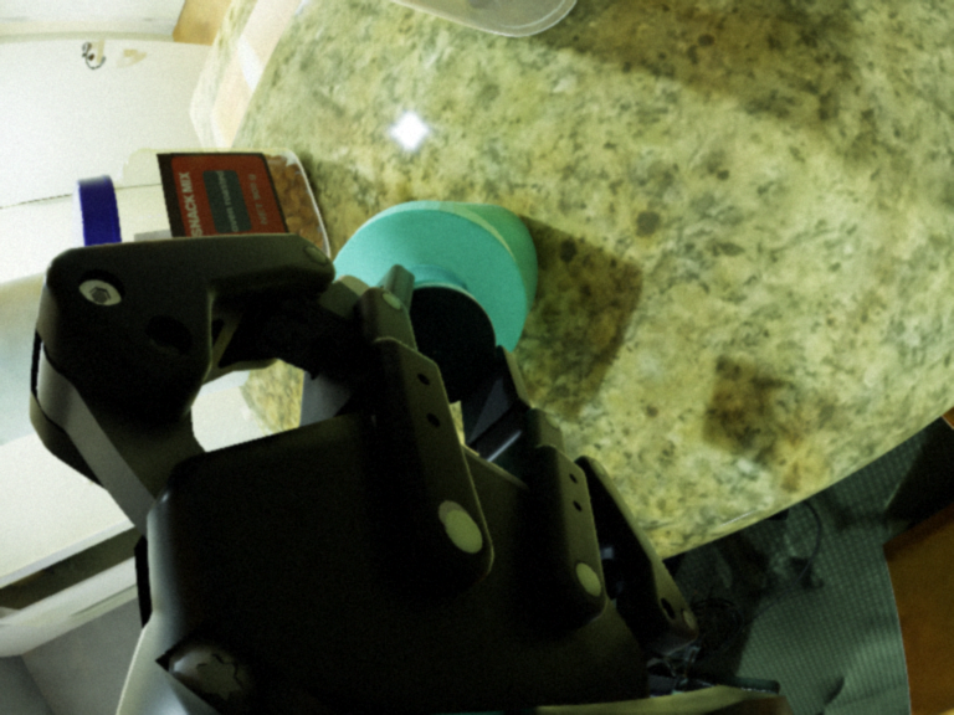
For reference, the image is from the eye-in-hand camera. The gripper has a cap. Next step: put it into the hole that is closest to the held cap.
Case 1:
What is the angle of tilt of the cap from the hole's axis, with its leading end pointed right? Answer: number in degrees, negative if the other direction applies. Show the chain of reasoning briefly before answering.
Leading end at [429, 337]
10 mm back along its center line: [433, 347]
If it were straight, that would be at [428, 352]
The difference has a component of 3.9 px right
At about 3.12 px/mm, that's 3.9 / 3.12 = 1.2 mm
Its back end leans asin(1.2 / 10) = 7° that way, so its leading end points left
Final answer: -7

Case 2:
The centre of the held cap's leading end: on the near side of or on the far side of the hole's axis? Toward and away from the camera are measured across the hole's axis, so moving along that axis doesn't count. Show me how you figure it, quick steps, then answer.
Leading end at [429, 337], hole at [424, 311]
Gap along the axis ≈ 35.1 mm
Pushed straight in, it lands at [433, 298]
Its miss has a component of 14.1 px to the near side
Scale that way ≈ 2.2 px/mm
Offset = 14.1 / 2.2 = 6.4 mm
Final answer: near side

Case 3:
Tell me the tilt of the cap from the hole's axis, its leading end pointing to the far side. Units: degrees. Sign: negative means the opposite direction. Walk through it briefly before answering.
Leading end at [429, 337]
10 mm back along its center line: [433, 347]
If it were straight, that would be at [428, 352]
The difference has a component of 5.0 px to the near side
At about 2.72 px/mm, that's 5.0 / 2.72 = 1.8 mm
Its back end leans asin(1.8 / 10) = 10° that way, so its leading end points to the far side
Final answer: 10

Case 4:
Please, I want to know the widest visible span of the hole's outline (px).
99 px

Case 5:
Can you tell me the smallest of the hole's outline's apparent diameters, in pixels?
90 px

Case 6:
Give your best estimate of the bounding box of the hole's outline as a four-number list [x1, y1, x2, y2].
[374, 264, 473, 354]

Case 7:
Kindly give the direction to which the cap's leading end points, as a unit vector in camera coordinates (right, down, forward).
[-0.20, -0.35, 0.92]

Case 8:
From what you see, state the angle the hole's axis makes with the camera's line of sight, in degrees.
24°
